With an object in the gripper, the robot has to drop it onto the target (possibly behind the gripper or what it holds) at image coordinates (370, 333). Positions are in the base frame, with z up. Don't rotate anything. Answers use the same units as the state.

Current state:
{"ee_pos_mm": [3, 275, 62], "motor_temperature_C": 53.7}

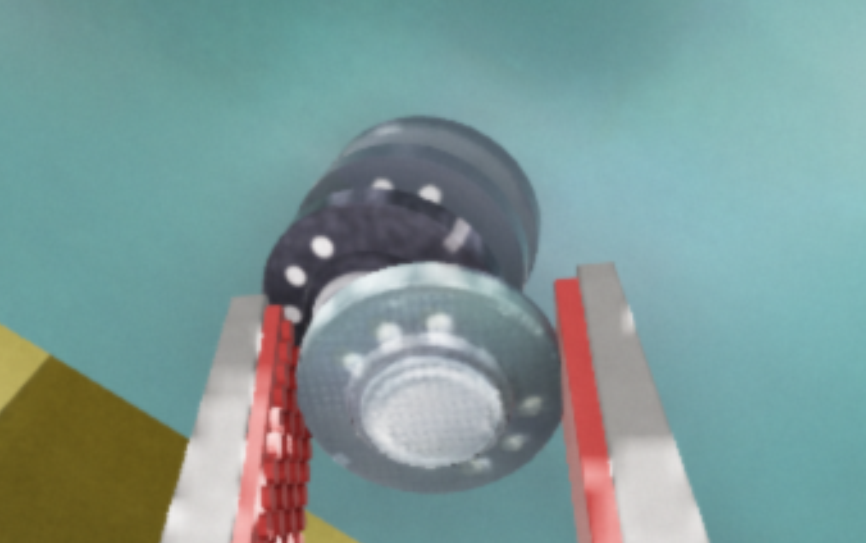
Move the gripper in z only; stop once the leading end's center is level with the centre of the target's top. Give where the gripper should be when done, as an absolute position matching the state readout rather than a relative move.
[3, 275, 58]
